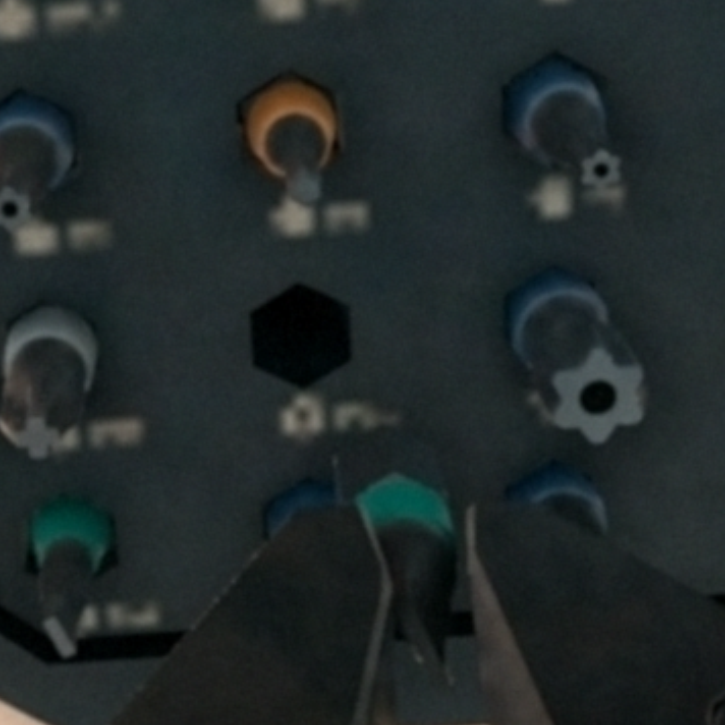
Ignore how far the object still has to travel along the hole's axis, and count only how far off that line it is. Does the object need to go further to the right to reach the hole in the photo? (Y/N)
N
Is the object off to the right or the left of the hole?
It's off to the right.
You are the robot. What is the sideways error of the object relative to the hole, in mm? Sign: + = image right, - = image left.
+4 mm
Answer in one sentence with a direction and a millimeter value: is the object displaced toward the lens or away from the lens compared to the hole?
It is displaced 5 mm away from the lens.
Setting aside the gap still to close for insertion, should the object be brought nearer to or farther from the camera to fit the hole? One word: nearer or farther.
nearer
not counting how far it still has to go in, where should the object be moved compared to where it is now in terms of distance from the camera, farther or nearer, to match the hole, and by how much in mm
nearer, 5 mm
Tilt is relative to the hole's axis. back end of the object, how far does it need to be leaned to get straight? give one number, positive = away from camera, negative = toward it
+4°
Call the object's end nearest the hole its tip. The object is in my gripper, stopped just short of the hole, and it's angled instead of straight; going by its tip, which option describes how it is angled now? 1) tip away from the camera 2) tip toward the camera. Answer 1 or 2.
1
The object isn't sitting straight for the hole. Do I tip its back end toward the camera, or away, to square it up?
Away
